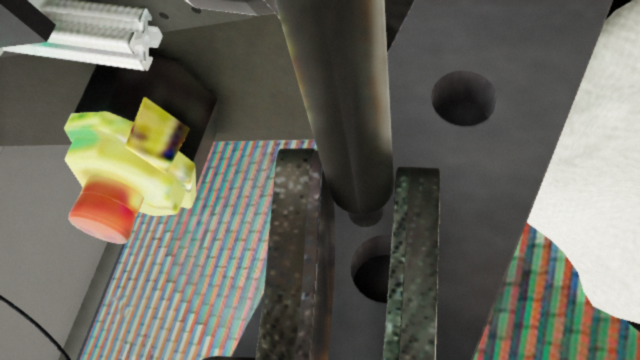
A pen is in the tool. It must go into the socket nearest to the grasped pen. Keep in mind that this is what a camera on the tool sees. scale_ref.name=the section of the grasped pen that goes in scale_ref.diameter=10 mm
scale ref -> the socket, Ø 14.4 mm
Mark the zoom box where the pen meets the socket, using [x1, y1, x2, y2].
[230, 50, 520, 340]
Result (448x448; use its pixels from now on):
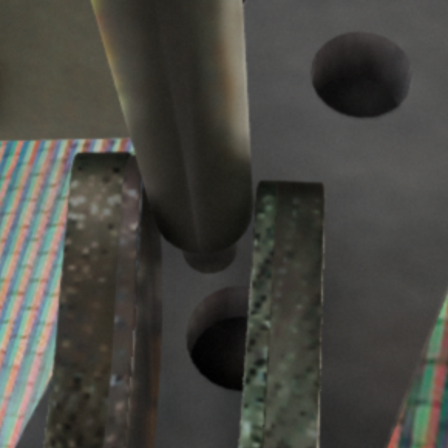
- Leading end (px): (209, 247)
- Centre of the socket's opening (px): (241, 337)
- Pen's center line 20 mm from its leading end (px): (198, 179)
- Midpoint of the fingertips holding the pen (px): (197, 202)
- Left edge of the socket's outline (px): (185, 337)
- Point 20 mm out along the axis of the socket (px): (242, 283)
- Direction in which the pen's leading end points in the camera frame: [0.11, 0.36, 0.93]
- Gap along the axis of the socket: 26.2 mm
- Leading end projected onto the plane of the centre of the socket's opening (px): (213, 323)
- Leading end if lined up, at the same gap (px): (243, 263)
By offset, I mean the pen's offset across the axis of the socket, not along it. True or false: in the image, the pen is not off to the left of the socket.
False
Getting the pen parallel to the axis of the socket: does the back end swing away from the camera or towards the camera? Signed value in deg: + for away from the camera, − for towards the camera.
3
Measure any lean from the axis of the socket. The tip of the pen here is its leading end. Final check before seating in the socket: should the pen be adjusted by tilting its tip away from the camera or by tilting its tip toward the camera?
It should be adjusted by tilting its tip 3° toward the camera.
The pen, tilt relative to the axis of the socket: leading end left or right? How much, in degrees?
2° right
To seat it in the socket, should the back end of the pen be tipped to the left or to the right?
right
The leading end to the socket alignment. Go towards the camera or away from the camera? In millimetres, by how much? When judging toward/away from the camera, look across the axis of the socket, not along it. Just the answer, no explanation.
1.9 mm towards
